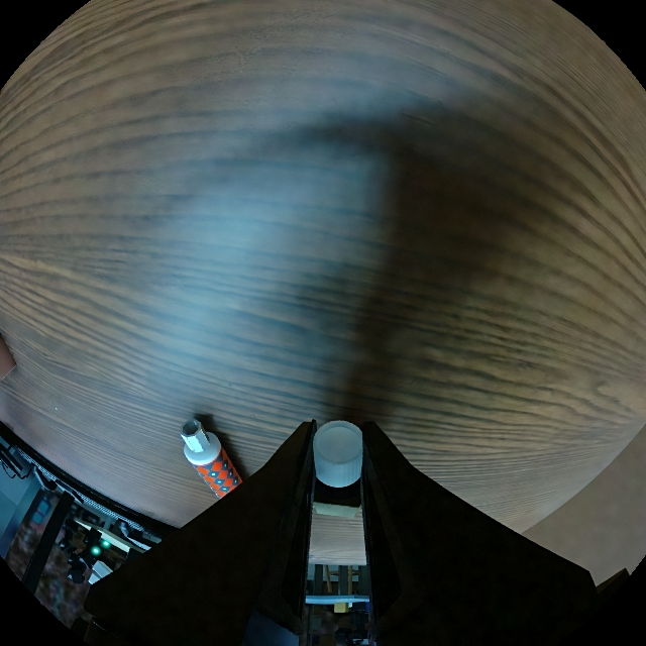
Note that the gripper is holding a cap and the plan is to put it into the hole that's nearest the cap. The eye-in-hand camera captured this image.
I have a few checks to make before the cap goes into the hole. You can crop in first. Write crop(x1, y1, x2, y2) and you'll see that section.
crop(300, 410, 410, 520)
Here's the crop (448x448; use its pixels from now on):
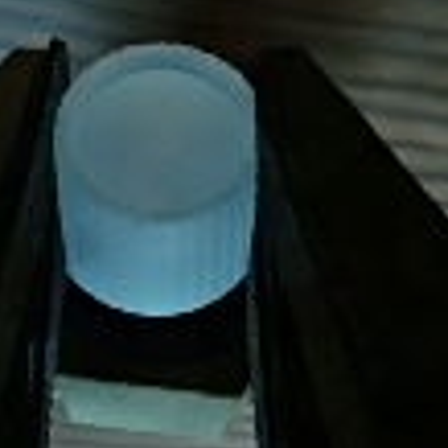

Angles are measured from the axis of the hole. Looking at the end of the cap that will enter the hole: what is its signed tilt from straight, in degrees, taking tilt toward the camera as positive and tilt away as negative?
5°

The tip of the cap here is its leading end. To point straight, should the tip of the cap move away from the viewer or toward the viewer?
away
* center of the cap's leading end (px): (157, 222)
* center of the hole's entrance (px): (167, 244)
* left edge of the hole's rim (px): (64, 240)
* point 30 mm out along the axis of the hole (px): (175, 112)
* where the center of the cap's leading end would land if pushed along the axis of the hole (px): (157, 242)
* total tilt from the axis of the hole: 5°
